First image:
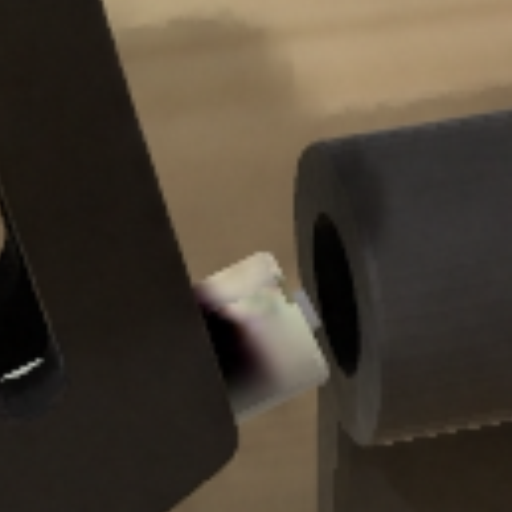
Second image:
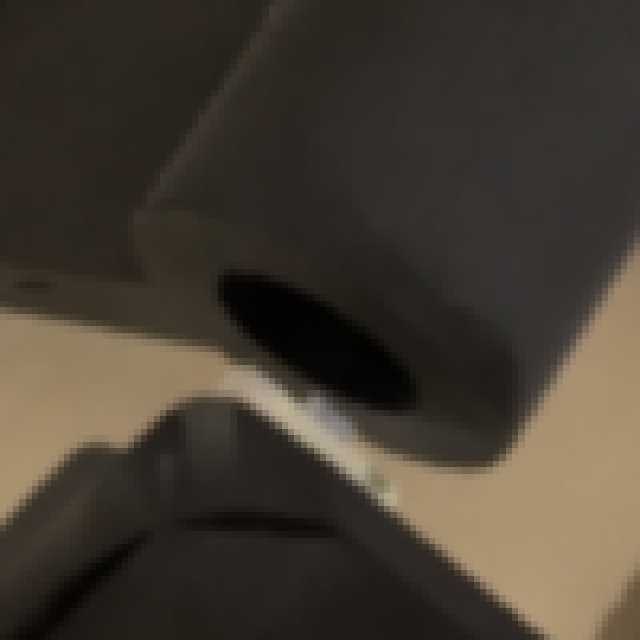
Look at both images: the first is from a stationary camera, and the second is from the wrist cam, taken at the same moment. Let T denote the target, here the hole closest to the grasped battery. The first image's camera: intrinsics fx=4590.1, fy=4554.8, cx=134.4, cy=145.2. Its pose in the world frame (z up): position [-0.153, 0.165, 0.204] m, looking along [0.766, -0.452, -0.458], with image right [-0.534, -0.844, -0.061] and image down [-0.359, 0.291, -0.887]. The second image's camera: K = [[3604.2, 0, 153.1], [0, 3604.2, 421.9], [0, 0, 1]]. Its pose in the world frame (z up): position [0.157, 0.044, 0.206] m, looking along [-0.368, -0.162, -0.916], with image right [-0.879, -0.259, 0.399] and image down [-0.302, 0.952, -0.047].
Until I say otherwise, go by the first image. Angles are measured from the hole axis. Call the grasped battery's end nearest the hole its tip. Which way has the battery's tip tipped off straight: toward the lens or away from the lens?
Toward the lens, by 11°.

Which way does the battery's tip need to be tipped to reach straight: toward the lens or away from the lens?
Away from the lens, by 11°.

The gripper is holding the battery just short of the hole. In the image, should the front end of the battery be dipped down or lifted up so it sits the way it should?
down

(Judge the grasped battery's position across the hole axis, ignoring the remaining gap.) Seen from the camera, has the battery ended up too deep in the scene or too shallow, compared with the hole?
Too shallow
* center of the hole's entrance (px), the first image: (336, 295)
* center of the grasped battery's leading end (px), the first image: (312, 307)
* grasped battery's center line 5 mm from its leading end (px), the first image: (248, 338)
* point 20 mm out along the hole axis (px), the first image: (62, 342)
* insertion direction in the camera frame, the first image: [0.97, -0.16, 0.19]
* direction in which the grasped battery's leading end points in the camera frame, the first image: [0.90, -0.44, 0.01]
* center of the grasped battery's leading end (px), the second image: (336, 411)
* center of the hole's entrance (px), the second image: (316, 343)
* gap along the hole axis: 2.4 mm
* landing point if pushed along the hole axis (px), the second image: (360, 372)
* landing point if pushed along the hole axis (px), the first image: (345, 301)
